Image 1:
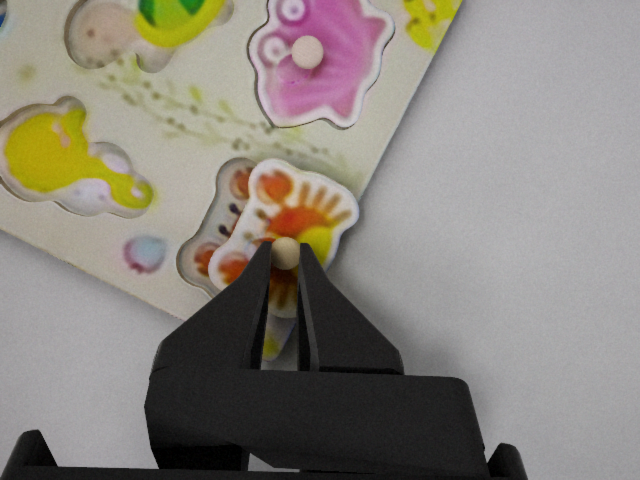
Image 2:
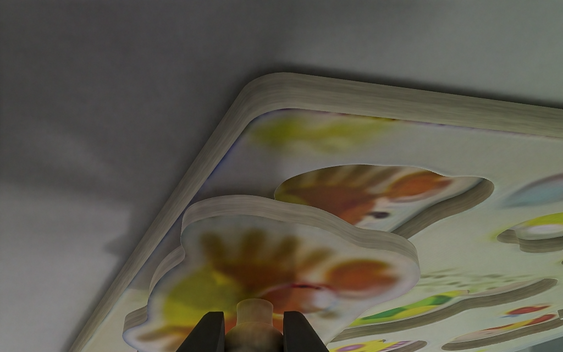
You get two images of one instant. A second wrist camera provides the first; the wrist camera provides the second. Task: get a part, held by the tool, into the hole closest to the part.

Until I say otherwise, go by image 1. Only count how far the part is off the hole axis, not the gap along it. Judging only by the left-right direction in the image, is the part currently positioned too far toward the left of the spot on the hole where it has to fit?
No
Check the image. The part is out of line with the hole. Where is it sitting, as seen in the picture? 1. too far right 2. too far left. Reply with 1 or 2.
1
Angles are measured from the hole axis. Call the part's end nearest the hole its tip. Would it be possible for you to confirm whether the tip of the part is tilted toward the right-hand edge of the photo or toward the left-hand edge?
It is tilted toward the left-hand edge.
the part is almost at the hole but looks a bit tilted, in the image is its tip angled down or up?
its tip is angled up.
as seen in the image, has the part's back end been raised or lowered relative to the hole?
it's been lowered.
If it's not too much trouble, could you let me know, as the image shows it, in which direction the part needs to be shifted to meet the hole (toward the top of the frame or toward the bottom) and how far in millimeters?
Toward the top of the frame, 0.6 mm
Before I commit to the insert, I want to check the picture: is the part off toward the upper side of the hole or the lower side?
It's off toward the lower side in the picture.
